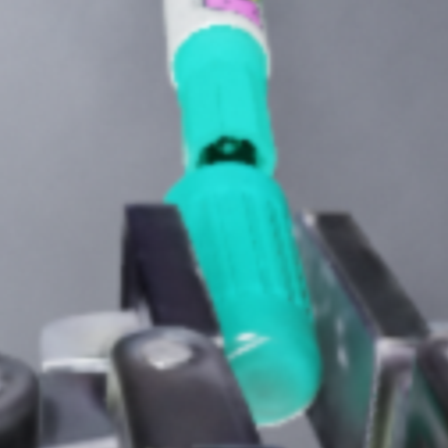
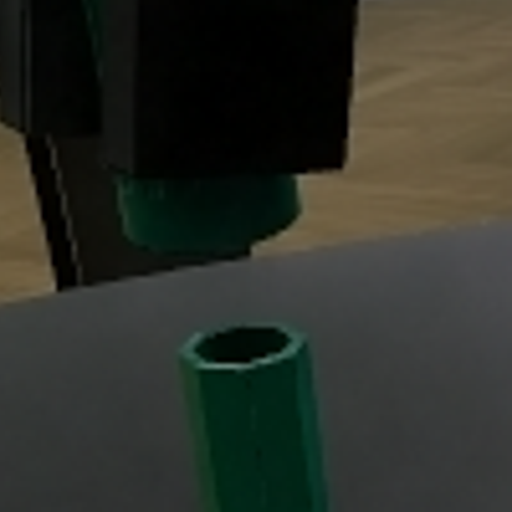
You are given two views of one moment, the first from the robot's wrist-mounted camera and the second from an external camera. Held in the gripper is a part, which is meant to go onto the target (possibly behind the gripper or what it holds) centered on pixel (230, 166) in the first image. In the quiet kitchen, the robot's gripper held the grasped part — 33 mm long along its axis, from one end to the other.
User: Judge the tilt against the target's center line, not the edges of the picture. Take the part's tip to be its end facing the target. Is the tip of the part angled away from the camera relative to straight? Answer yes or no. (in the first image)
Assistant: no
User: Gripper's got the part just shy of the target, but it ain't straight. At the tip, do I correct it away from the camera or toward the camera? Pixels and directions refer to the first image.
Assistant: Away
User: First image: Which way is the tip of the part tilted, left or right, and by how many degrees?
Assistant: Left, 4 degrees
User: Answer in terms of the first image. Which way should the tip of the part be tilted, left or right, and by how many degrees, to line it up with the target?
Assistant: Right, 4 degrees
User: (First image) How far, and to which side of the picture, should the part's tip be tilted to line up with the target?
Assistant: 4° to the right
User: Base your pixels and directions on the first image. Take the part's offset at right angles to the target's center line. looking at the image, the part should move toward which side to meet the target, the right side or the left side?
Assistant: the right side
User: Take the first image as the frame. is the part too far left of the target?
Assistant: yes
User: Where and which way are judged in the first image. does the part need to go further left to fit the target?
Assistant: no
